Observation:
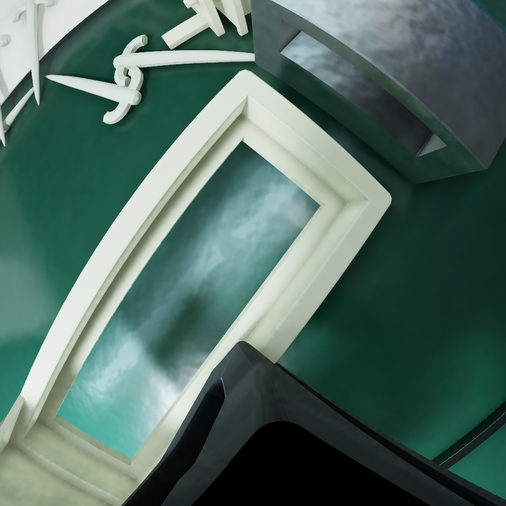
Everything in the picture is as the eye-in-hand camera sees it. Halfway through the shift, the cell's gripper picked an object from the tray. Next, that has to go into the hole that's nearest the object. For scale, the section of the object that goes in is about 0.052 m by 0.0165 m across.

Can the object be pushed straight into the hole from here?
Not yet. Tilt the object's tail end 8 degrees away from the viewer, pivoting on its leading end. Turn it 9 degrees anticlockwise, as seen from its tail end. Shift the object 3.2 mm toward the viewer. Then push it straight in.

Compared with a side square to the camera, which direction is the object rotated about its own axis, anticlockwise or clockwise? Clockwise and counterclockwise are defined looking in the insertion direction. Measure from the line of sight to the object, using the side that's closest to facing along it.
Clockwise
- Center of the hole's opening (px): (358, 89)
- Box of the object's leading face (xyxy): [236, 66, 394, 201]
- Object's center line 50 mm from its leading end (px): (199, 287)
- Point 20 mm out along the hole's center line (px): (316, 140)
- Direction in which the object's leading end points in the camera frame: [0.60, -0.80, 0.03]
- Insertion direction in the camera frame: [0.61, -0.79, -0.12]
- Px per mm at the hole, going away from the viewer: 1.6
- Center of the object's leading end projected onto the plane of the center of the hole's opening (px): (352, 92)
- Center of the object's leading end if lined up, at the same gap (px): (318, 138)
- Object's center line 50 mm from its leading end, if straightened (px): (204, 283)
